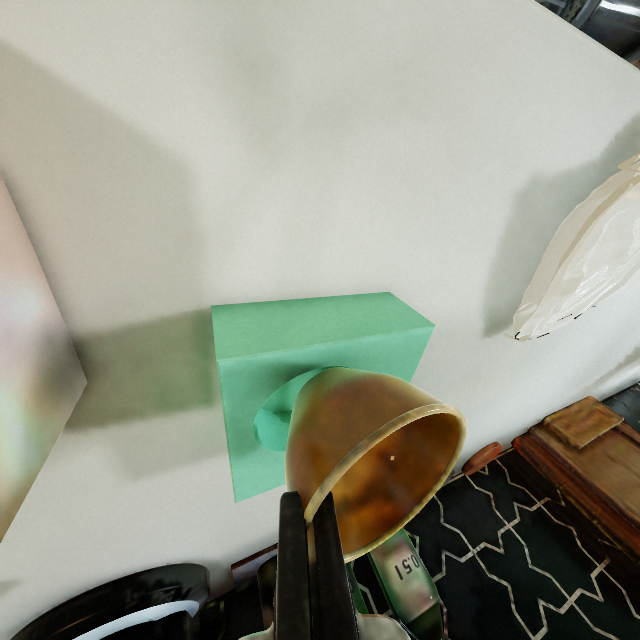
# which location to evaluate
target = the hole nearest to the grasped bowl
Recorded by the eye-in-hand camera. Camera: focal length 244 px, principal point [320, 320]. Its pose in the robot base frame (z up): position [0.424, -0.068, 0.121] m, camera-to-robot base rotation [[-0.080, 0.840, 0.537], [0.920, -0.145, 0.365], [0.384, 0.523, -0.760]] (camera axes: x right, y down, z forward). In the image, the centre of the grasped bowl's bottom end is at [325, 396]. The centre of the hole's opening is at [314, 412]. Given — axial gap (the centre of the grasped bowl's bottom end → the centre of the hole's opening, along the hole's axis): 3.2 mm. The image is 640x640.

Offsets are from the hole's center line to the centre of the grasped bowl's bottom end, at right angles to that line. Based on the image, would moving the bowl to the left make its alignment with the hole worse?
No
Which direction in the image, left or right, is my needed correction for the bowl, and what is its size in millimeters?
Left, 9 mm
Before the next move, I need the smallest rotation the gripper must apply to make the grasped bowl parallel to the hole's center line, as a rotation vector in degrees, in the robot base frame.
[4, 8, 0]
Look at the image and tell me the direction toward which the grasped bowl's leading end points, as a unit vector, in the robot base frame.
[0.13, -0.08, -0.99]
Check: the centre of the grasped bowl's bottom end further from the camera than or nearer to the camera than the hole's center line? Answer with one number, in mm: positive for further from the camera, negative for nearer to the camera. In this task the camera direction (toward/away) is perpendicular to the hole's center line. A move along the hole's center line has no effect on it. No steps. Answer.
-13
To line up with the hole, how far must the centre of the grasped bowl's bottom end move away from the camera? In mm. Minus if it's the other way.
13
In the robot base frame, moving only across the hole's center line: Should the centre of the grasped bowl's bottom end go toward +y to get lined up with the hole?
no
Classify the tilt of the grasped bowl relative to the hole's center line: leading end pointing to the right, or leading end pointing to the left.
left
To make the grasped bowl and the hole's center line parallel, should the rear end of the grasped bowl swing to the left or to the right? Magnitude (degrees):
left, 7°
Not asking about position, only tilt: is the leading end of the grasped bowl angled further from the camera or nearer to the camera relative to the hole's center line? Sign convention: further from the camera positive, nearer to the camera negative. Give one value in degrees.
6
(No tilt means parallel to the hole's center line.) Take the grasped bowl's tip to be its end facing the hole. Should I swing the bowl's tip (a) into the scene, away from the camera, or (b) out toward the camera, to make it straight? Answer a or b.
b
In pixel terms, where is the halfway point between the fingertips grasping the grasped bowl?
[303, 507]
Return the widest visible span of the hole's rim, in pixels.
124 px
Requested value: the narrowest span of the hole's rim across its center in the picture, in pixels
69 px
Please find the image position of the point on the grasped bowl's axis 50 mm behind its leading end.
[393, 488]
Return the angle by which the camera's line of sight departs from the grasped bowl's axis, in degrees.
51°
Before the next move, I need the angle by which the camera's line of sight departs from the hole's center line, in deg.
58°
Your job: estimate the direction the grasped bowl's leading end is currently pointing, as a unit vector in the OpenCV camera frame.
[-0.46, -0.40, 0.80]
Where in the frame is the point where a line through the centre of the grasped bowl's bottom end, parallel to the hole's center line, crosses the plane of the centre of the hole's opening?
[322, 392]
